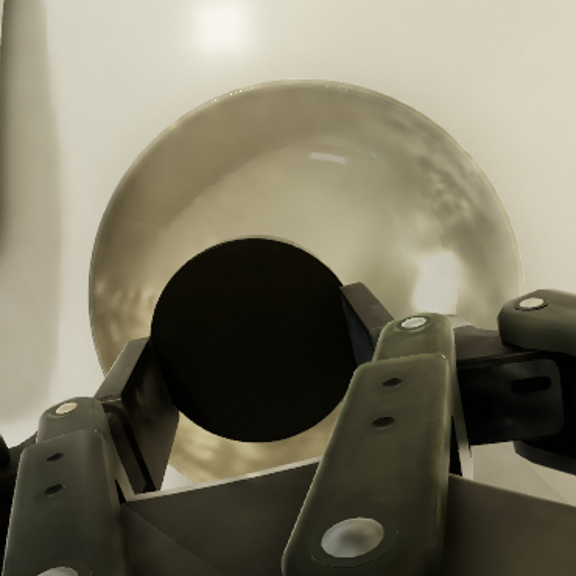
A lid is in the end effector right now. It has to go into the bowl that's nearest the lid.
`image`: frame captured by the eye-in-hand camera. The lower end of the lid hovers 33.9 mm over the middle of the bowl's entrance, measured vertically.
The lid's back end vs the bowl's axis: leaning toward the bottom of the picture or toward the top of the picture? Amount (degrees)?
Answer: Down, 3°
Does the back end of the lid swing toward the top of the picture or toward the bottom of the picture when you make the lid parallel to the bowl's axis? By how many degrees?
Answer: Up, 3°
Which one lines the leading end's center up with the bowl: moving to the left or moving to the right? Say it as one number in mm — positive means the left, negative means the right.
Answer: -8.3
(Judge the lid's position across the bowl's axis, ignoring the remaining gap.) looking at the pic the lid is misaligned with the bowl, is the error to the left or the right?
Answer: to the left
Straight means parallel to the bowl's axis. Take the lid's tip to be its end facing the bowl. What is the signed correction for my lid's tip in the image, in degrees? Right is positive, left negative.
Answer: 7°
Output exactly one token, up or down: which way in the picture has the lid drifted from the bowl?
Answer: down
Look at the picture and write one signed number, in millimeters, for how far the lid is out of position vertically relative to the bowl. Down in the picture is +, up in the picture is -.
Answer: +2.0 mm
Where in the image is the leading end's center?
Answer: (256, 331)
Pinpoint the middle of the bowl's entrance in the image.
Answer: (300, 306)
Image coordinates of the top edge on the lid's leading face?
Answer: (256, 234)
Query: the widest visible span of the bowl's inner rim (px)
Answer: 425 px
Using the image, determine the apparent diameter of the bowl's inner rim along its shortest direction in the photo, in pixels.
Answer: 416 px
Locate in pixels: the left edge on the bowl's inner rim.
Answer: (94, 302)
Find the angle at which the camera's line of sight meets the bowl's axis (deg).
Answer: 9°
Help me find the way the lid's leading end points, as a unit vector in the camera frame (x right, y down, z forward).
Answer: [-0.01, -0.11, 0.99]
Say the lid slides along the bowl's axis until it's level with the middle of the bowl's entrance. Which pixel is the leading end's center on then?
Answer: (274, 312)
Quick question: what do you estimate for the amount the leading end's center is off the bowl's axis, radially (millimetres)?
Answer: 8.5 mm
